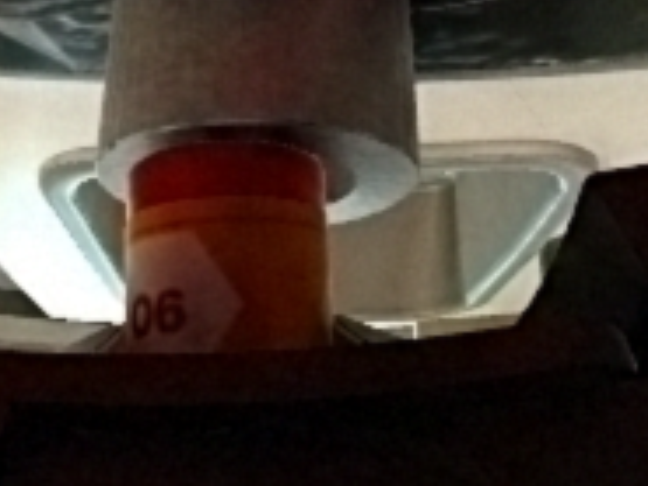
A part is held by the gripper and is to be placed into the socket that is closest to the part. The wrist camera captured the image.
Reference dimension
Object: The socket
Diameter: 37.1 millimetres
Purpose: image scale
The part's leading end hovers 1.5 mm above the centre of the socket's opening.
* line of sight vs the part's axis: 70.6°
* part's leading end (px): (225, 168)
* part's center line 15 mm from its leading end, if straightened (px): (221, 249)
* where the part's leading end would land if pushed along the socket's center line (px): (225, 160)
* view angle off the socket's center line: 70.5°
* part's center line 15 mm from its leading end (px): (227, 250)
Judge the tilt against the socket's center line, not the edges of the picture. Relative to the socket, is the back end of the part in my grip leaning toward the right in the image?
Yes
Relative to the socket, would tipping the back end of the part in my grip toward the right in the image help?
No
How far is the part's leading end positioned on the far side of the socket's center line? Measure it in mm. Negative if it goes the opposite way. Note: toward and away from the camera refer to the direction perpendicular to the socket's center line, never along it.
-12.4
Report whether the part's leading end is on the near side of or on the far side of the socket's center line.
near side
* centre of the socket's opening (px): (257, 184)
